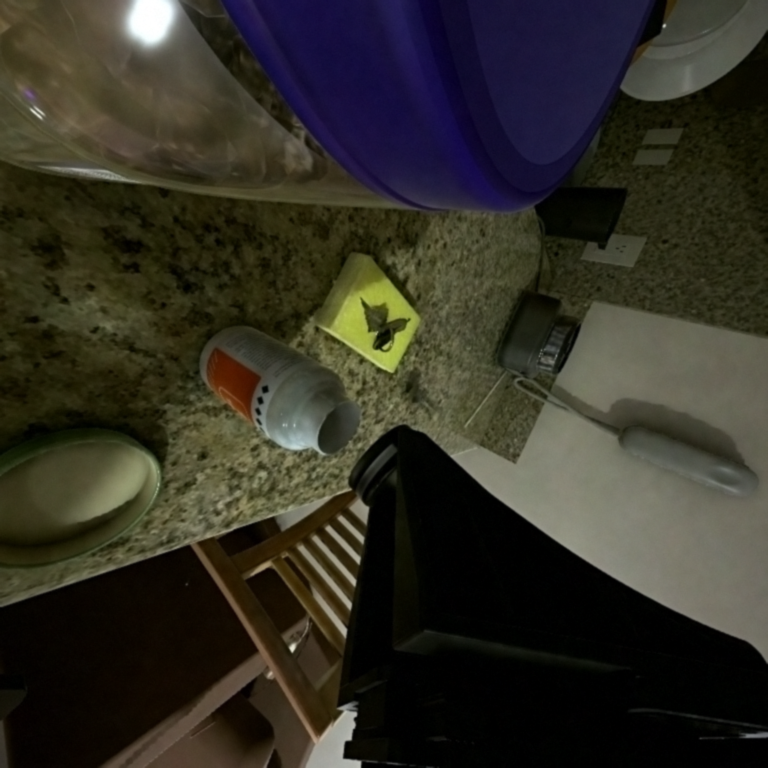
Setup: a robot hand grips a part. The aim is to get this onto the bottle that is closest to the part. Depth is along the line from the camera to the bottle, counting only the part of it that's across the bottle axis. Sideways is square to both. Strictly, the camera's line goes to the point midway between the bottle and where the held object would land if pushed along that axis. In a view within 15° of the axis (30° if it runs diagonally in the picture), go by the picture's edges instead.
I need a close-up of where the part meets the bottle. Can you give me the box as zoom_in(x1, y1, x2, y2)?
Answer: zoom_in(290, 380, 430, 520)
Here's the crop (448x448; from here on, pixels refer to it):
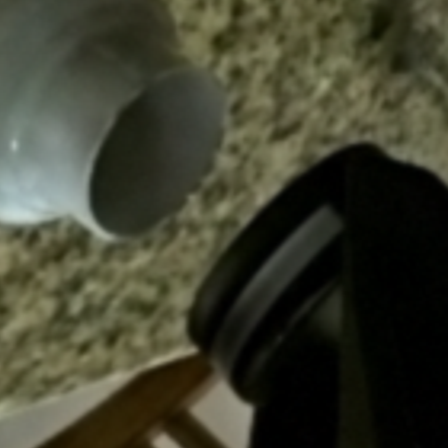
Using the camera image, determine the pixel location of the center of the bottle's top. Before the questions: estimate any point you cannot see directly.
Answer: (160, 154)
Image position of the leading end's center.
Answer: (286, 241)
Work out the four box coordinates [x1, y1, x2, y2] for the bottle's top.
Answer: [81, 64, 228, 242]
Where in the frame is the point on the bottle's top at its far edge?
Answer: (203, 183)
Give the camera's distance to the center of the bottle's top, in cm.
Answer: 16.4 cm
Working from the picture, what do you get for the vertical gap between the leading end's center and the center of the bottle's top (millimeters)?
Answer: 24.6 mm
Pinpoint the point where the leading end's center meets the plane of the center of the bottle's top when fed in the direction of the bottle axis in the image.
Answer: (174, 167)
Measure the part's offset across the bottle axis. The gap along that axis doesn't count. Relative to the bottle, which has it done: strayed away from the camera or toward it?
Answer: away
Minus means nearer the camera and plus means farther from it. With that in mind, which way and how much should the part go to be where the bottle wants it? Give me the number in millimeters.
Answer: -5.5 mm
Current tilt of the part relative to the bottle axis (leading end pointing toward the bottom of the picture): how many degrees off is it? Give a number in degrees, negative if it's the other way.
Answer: -11
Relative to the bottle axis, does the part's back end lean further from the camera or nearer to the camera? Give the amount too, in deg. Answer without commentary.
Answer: Further, 10°
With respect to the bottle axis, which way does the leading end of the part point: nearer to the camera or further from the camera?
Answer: Nearer
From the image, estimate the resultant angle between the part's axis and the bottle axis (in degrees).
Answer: 15°
